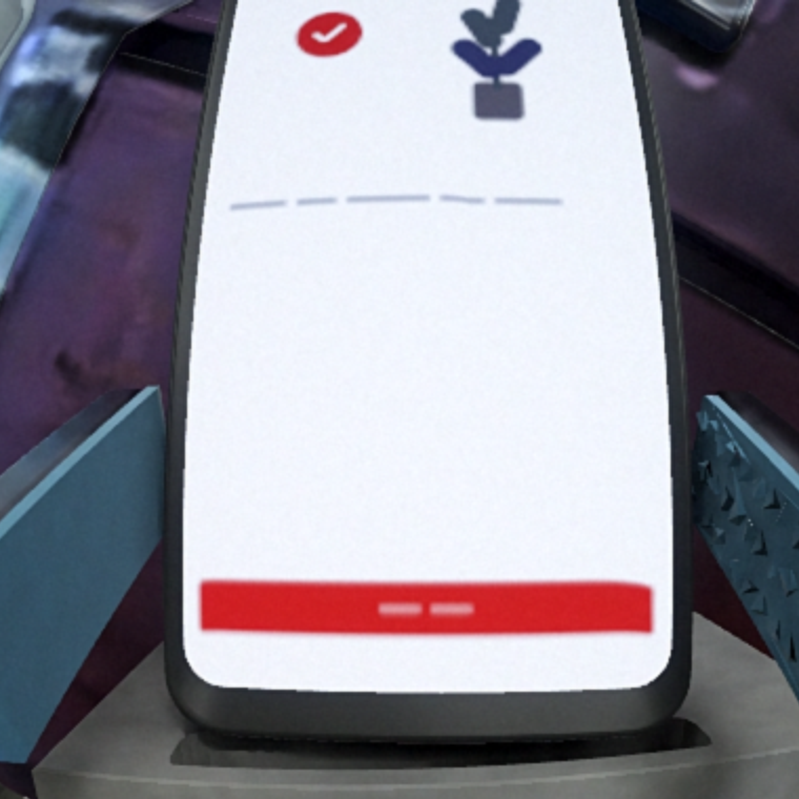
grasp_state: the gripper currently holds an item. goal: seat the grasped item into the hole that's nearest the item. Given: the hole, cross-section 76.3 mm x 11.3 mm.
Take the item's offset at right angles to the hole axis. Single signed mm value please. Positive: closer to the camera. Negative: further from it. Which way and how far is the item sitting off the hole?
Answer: -1.6

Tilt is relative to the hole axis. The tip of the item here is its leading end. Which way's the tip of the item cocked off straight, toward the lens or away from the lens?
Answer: Toward

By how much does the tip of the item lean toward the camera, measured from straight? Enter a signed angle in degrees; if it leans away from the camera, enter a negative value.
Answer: 10°

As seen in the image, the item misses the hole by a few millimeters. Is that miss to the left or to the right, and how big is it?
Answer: To the left, 2.6 mm

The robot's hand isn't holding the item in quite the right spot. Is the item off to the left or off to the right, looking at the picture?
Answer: It's off to the left.

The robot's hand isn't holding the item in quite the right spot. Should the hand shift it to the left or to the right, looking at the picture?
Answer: It should shift it to the right.
